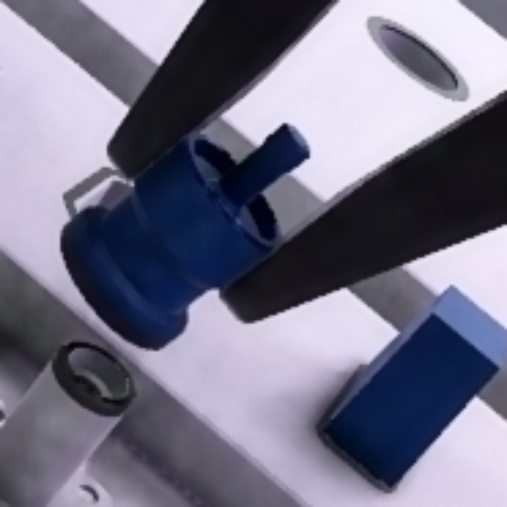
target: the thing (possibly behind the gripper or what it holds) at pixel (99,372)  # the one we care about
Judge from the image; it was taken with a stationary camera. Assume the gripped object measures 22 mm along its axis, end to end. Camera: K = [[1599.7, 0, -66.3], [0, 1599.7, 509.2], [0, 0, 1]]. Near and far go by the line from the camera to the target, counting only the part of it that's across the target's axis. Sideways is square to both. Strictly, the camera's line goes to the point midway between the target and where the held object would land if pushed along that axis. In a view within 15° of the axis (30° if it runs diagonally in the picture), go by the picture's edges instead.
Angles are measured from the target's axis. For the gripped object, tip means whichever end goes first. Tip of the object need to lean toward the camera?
No
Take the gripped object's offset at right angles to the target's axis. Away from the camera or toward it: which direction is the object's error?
Away from the camera.
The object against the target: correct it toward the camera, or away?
toward the camera
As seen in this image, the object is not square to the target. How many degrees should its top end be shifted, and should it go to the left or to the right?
13 degrees, to the left
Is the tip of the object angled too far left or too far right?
Too far left
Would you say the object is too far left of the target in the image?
Yes
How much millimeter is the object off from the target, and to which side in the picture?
4 mm to the left
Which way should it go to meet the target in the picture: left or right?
Right
